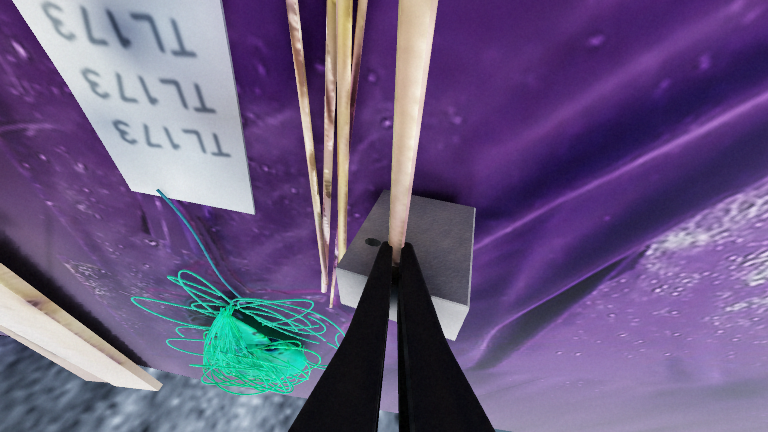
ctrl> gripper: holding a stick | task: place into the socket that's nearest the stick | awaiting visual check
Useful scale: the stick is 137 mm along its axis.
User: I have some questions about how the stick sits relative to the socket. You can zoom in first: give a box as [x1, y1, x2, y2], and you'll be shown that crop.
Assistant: [330, 190, 490, 350]
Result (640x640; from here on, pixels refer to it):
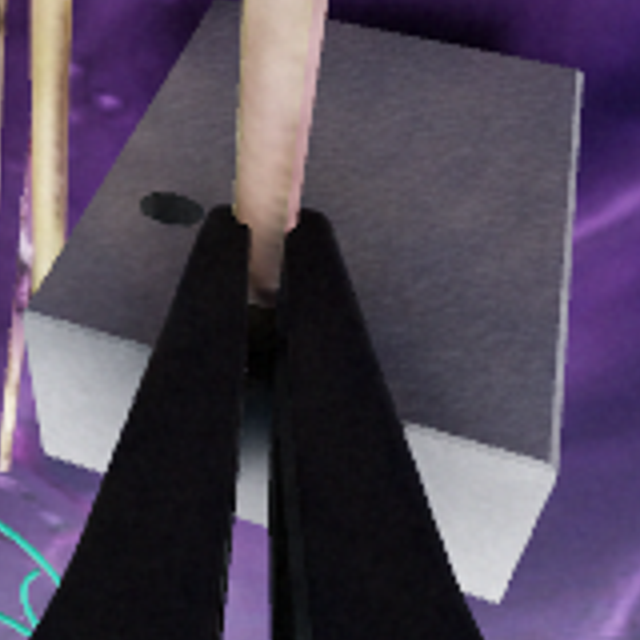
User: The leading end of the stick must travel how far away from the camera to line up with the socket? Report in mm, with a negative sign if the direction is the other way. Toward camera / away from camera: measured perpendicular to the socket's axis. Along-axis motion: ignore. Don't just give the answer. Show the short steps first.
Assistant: Leading end at (258, 291), socket at (171, 208)
Gap along the axis ≈ 1.0 mm
Pushed straight in, it lands at (257, 298)
Its miss has a component of 86.3 px closer to the camera
Scale that way ≈ 7.93 px/mm
Offset = 86.3 / 7.93 = 10.9 mm
Answer: 10.9
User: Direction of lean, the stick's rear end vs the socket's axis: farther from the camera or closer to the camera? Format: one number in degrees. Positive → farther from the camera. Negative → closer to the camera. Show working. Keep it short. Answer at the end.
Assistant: If it were straight, the stick would be seen about 40° from end-on
It's seen about 21° from end-on
Its rear end leans 40 - 21 = 19° closer to the camera, so its leading end points farther from the camera
Answer: -19
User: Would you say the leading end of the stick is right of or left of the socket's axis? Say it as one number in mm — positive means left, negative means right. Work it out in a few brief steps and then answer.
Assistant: Leading end at (258, 291), socket at (171, 208)
Gap along the axis ≈ 1.0 mm
Pushed straight in, it lands at (257, 298)
Its miss has a component of 88.7 px right
Scale that way ≈ 10.58 px/mm
Offset = 88.7 / 10.58 = 8.4 mm
Answer: -8.4
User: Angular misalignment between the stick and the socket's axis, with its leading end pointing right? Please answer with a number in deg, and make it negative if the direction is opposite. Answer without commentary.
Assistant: 1
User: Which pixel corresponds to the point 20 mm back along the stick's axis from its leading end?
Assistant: (267, 191)
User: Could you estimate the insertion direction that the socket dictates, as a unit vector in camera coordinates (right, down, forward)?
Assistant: [-0.02, 0.77, 0.63]
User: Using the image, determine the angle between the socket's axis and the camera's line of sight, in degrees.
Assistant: 45
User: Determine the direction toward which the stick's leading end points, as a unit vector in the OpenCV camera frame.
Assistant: [0.01, 0.52, 0.85]
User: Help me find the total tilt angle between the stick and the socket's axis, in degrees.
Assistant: 19
